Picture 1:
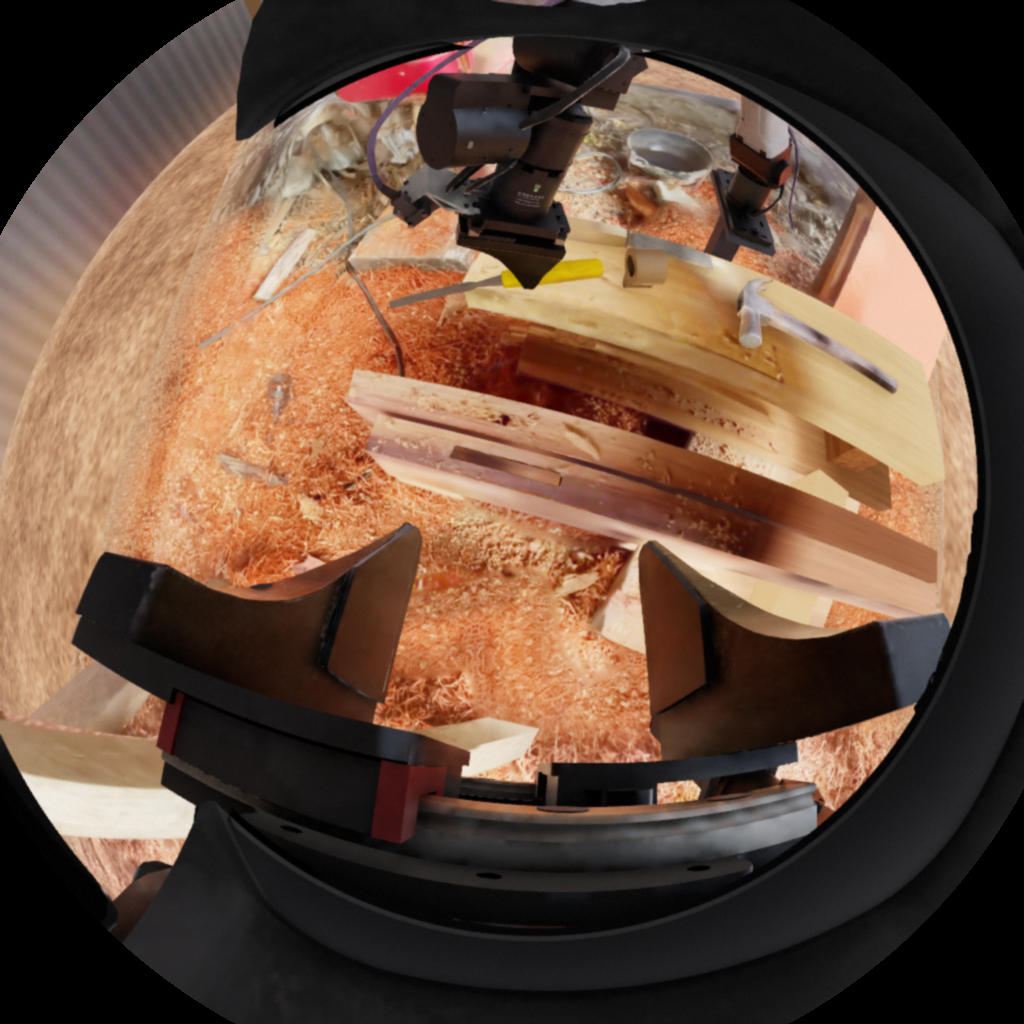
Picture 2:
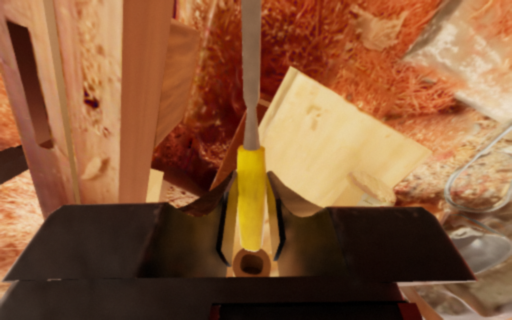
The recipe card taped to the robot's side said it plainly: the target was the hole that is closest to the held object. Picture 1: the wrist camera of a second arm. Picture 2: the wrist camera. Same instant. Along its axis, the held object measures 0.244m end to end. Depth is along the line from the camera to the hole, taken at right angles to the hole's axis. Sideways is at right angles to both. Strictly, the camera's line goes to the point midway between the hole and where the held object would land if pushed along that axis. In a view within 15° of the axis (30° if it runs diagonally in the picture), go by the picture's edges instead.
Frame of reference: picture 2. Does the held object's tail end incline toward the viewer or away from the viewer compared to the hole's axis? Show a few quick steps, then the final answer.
If it were straight, the held object would be seen about 31° from end-on
It's seen about 36° from end-on
Its tail end leans 36 - 31 = 5° away from the viewer, so its leading end points toward the viewer
So: away
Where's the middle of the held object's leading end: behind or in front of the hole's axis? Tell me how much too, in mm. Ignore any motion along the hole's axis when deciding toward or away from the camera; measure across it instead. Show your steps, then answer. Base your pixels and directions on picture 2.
Picture 2: leading end at [251, 245], hole at [251, 264]
Picture 1: leading end at [602, 267], hole at [630, 266]
Let g be the gap along the axis, d the offset away from picture 2's camera, and s the offset to the right in picture 2
s ≈ -0.2 mm
In picture 2 it looks 16.7 mm out along the axis: 0.44 g + 0.9 d = 16.7
In picture 1 it looks 31.3 mm out along the axis: 0.95 g + 0.23 d + 0.23 s = 31.3
Solving: g = 32.3 mm, d = 2.7 mm
So: 2.7 mm behind
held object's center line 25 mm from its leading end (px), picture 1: [580, 269]
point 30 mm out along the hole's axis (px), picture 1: [605, 266]
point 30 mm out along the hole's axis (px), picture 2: [251, 249]
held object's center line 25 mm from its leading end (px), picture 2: [251, 229]
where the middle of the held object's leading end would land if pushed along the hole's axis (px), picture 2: [251, 261]
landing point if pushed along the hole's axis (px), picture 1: [630, 267]
